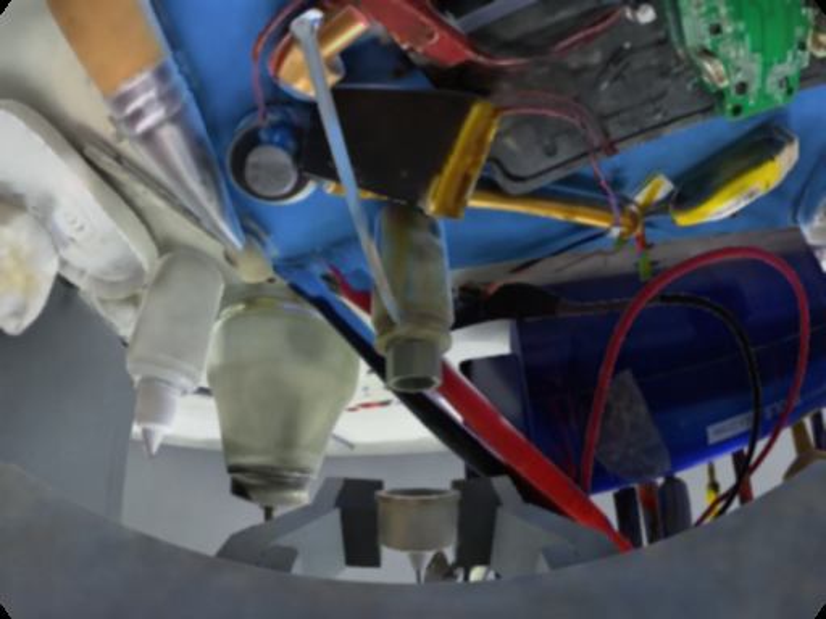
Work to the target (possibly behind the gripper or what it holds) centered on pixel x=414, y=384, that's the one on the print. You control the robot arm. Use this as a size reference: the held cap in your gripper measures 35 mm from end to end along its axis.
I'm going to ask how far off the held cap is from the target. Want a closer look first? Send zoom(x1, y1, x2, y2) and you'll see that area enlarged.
zoom(300, 280, 610, 590)
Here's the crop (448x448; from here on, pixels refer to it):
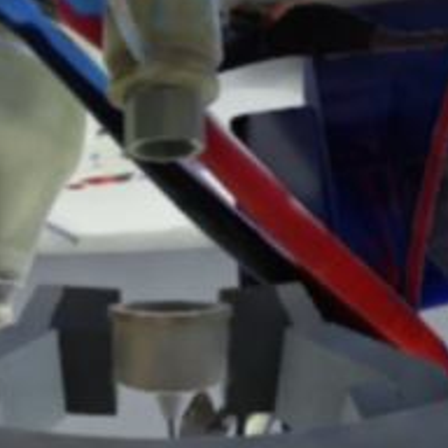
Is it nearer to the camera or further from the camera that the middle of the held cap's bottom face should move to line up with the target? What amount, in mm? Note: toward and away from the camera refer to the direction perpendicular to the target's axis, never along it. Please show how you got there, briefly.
Leading end at (169, 307), target at (165, 149)
Gap along the axis ≈ 26.3 mm
Pushed straight on, it lands at (164, 153)
Its miss has a component of 3.4 px further from the camera
Scale that way ≈ 1.82 px/mm
Offset = 3.4 / 1.82 = 1.9 mm
Answer: nearer, 1.9 mm
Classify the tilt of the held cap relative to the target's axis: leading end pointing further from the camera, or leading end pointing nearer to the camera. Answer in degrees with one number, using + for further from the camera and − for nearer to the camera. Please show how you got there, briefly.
Leading end at (169, 307)
20 mm back along its center line: (170, 422)
If it were straight, that would be at (173, 426)
The difference has a component of 3.3 px further from the camera
At about 1.29 px/mm, that's 3.3 / 1.29 = 2.6 mm
Its rear end leans asin(2.6 / 20) = 7° that way, so its leading end points nearer to the camera
Answer: -7
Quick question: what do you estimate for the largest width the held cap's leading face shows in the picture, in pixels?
124 px
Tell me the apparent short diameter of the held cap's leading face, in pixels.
14 px
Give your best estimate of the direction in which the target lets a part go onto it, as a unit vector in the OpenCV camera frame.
[-0.03, -0.86, 0.51]
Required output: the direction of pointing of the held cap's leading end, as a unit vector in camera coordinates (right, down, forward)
[-0.01, -0.92, 0.39]
